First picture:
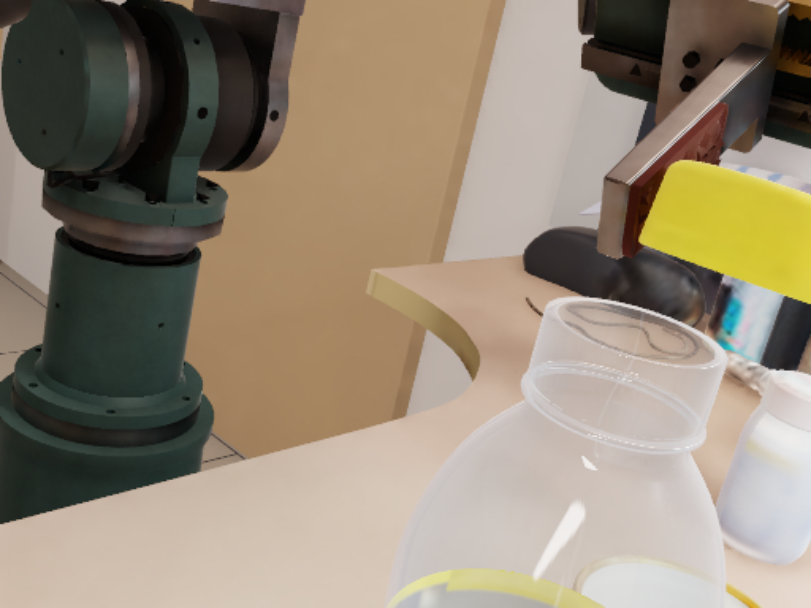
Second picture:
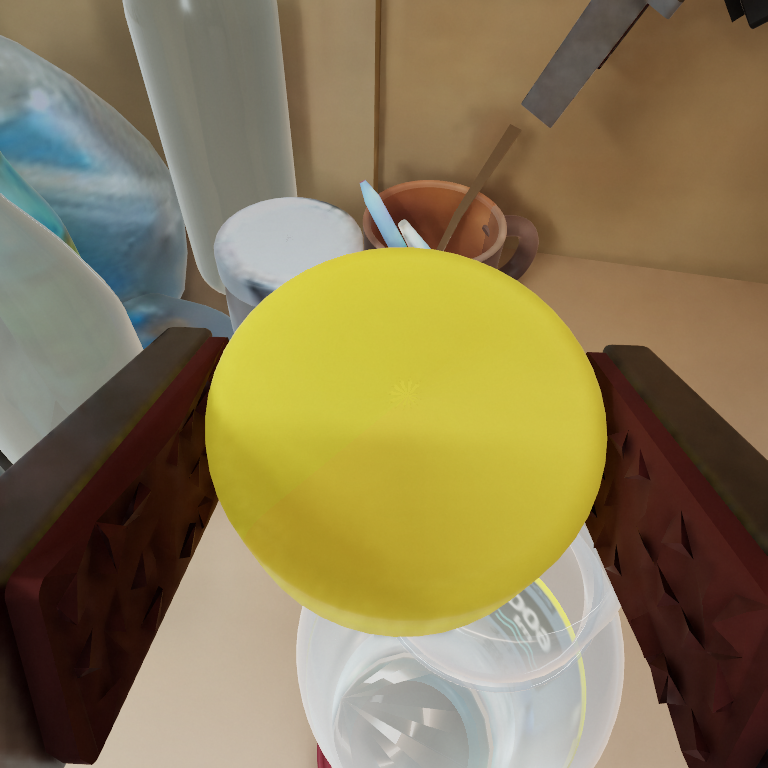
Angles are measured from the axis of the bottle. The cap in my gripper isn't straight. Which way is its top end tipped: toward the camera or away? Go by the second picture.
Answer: Toward the camera.
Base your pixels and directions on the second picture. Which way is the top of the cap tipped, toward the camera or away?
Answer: toward
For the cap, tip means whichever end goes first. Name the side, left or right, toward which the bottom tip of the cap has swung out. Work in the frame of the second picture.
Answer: left
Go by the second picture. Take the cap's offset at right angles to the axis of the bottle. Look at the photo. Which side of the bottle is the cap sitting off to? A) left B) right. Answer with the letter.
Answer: A
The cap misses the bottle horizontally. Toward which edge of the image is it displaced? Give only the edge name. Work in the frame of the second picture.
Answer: left
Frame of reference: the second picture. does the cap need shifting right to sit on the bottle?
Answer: yes
